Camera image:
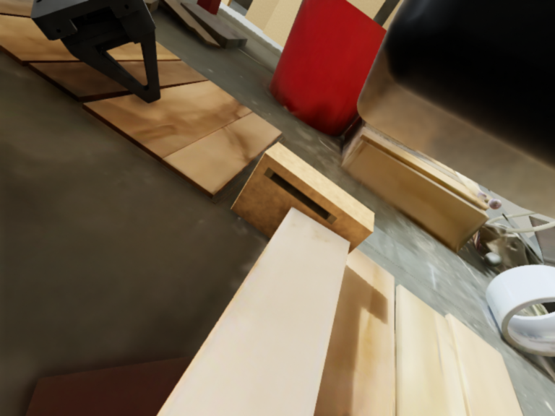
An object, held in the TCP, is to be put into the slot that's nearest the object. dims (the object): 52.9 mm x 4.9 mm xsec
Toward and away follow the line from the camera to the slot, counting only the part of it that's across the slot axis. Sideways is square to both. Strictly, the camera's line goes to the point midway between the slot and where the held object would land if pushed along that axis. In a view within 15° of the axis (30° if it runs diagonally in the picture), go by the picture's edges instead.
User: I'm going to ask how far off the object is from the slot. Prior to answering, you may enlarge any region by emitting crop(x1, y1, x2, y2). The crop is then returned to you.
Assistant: crop(140, 86, 470, 416)
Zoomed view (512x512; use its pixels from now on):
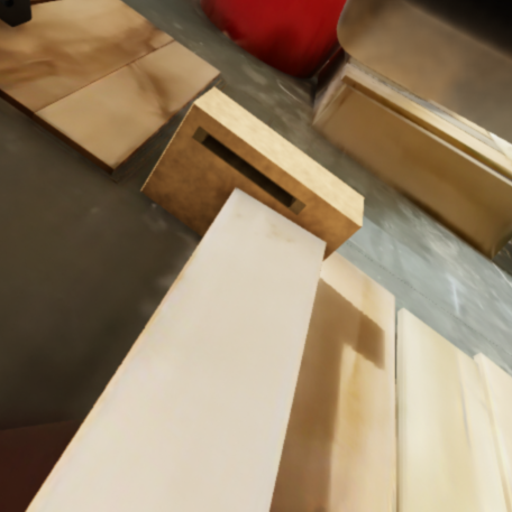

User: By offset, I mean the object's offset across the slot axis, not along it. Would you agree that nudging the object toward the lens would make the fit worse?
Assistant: No

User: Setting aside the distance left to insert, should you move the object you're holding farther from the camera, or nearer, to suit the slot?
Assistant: Nearer

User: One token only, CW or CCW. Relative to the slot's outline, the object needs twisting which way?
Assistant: CW

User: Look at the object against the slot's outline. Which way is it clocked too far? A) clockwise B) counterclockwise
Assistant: B

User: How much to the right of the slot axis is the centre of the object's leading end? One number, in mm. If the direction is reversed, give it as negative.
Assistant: 23.7

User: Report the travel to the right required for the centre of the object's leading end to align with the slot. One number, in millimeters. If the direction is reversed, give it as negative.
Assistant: -23.7

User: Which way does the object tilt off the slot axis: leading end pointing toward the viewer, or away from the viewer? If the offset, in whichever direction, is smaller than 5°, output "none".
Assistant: none

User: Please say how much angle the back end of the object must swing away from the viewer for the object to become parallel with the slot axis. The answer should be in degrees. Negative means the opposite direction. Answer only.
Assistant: 1

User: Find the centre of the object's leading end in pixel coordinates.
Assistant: (278, 217)

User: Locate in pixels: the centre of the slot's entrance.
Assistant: (248, 170)

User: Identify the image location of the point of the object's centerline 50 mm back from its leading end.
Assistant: (254, 277)

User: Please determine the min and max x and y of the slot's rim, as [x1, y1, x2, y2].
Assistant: [201, 133, 296, 207]

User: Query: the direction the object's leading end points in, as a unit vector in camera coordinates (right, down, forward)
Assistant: [0.33, -0.43, 0.84]

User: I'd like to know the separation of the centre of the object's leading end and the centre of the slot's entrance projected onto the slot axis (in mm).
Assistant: 1.7 mm

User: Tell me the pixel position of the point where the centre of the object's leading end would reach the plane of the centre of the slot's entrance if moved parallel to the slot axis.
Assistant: (279, 215)
